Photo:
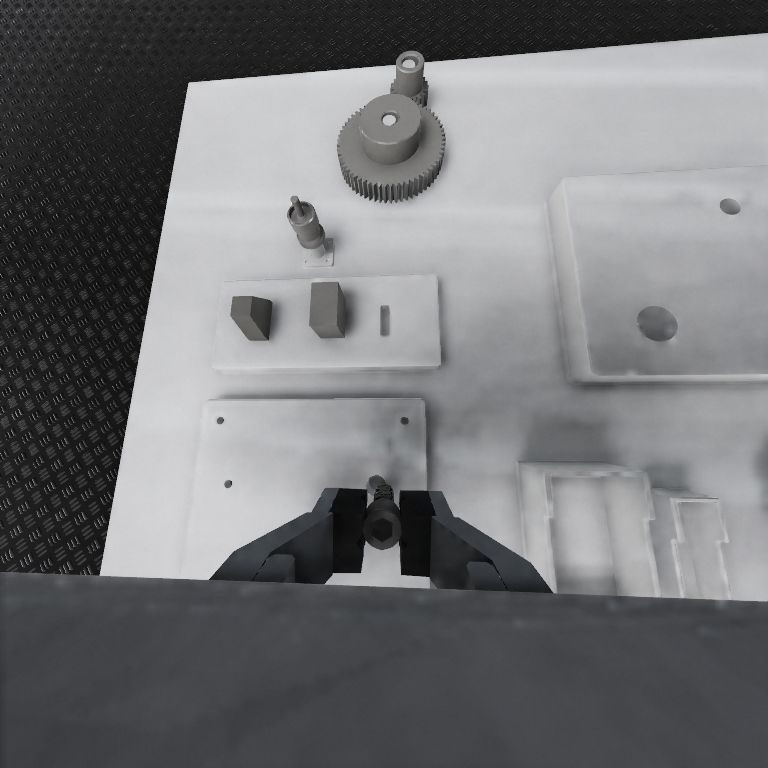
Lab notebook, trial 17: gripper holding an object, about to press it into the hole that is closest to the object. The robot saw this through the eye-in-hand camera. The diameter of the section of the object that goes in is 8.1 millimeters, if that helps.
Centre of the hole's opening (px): [376, 485]
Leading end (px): [384, 492]
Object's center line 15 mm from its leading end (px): [383, 509]
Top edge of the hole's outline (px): [376, 475]
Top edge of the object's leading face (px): [384, 482]
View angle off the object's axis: 22°
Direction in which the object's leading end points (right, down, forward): [0.02, 0.05, 1.00]
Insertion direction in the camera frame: [0.06, 0.17, 0.98]

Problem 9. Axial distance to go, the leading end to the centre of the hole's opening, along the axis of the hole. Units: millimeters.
Unclear when looking along the axis: about 0 to 5 mm. A look from the side would settle it.
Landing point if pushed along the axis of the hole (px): [384, 490]

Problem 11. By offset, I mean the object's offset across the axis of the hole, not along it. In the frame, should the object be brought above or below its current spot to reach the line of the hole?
Above

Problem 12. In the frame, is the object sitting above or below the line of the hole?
Below

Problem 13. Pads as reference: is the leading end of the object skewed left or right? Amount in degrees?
0°

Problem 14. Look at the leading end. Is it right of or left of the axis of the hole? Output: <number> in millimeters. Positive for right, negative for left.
4

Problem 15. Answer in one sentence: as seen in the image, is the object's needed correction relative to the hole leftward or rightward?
Its needed correction is leftward.

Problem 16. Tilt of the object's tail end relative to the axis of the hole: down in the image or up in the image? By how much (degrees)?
7° down

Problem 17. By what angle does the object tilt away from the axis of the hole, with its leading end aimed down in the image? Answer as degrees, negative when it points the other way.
-7

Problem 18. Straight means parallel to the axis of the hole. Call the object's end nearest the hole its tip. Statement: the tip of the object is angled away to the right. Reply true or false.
false
